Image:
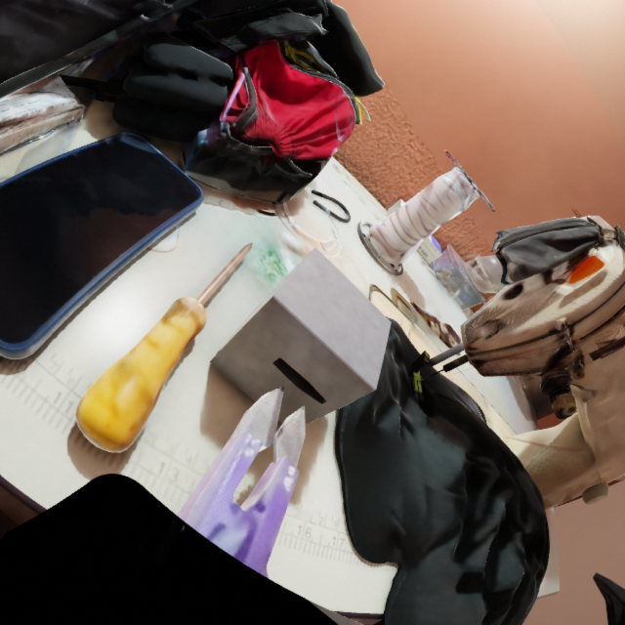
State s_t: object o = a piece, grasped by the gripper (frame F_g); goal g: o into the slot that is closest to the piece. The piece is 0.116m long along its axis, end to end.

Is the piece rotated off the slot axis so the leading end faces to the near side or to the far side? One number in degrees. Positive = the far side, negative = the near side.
16.1
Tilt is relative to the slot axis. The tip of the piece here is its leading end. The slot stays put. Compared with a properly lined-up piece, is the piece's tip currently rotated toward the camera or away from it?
The tip is rotated 16.1° away from the camera.
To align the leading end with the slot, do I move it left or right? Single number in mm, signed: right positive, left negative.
0.0
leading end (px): (293, 396)
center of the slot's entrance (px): (300, 382)
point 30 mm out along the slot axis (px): (274, 434)
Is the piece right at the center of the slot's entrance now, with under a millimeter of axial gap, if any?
no
